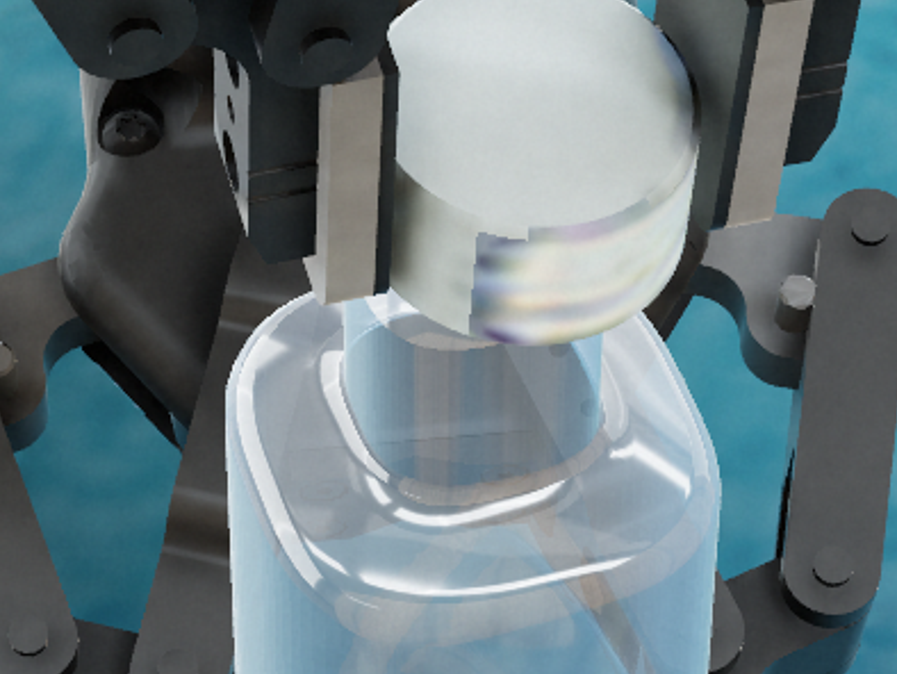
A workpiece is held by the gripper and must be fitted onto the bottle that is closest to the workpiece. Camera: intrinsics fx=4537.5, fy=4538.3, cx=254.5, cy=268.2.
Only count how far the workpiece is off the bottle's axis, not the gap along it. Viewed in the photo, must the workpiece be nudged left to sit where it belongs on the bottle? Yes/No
Yes
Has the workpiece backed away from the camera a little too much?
Yes
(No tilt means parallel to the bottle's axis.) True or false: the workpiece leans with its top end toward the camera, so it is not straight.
True
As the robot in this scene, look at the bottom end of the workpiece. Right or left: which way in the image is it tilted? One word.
left
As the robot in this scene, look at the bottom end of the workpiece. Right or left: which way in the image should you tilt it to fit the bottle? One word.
right
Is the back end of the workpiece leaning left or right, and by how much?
Right, 2°
